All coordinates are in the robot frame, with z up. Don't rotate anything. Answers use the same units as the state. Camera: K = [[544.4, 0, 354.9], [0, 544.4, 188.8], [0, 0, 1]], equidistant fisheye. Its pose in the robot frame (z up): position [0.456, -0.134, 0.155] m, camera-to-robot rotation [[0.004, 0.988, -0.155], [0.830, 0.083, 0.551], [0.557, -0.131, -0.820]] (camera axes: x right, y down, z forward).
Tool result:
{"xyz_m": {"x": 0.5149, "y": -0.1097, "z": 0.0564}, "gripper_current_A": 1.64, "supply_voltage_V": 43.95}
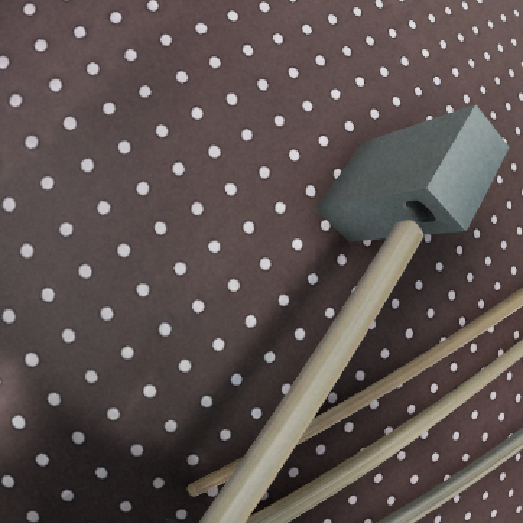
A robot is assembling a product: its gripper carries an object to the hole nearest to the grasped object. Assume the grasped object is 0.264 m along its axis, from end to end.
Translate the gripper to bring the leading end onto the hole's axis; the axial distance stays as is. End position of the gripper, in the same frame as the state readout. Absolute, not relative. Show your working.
Now at {"x": 0.5149, "y": -0.1097, "z": 0.0564}
Move by {"x": 0.0007, "y": 0.0009, "z": -0.0030}
x: 0.5149 + 0.0007 = 0.5156
y: -0.1097 + 0.0009 = -0.1088
z: 0.0564 - 0.0030 = 0.0534
Answer: {"x": 0.5156, "y": -0.1088, "z": 0.0534}
